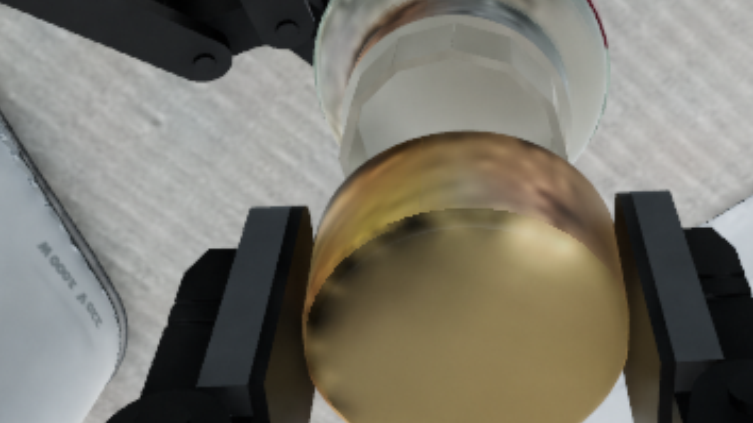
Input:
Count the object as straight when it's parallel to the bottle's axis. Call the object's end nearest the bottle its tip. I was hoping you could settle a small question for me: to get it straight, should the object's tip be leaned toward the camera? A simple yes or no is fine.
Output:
No

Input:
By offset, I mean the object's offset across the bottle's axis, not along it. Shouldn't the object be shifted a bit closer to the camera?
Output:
Yes

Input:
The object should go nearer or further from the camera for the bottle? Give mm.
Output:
Nearer, 3.5 mm.

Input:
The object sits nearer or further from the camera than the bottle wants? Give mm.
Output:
Further, 3.5 mm.

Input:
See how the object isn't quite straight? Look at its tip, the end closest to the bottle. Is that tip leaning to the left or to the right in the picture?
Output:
Left

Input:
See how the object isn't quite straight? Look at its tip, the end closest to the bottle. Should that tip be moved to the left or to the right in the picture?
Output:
Right

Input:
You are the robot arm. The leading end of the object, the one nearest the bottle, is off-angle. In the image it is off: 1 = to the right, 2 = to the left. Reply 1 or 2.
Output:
2

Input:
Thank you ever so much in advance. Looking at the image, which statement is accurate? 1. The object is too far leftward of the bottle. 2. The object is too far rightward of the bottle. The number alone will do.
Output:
2

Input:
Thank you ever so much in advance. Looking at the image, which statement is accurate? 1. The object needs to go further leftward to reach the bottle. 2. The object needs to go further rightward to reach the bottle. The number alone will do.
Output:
1

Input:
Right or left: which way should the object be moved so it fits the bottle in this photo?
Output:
left
